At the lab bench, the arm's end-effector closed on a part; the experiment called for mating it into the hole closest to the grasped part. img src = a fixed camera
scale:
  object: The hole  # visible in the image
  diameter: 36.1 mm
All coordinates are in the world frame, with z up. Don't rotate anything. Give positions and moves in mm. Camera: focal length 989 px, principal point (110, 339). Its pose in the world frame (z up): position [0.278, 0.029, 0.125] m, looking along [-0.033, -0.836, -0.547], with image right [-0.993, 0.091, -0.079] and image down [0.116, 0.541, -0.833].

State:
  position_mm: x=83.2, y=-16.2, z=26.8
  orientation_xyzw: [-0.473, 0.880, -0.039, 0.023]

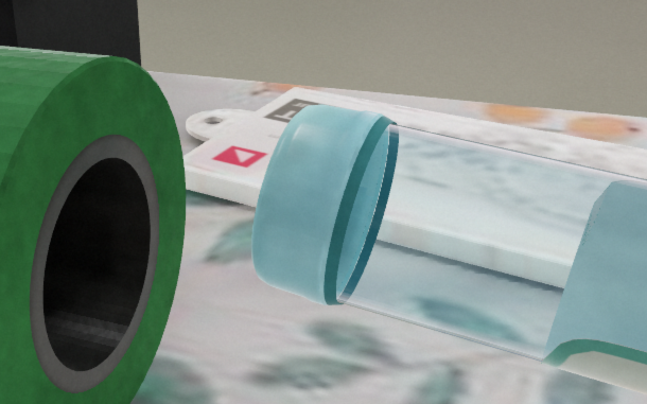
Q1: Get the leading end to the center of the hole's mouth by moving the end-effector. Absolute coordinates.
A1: x=114.9, y=-11.7, z=19.3

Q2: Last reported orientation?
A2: [-0.473, 0.880, -0.039, 0.023]
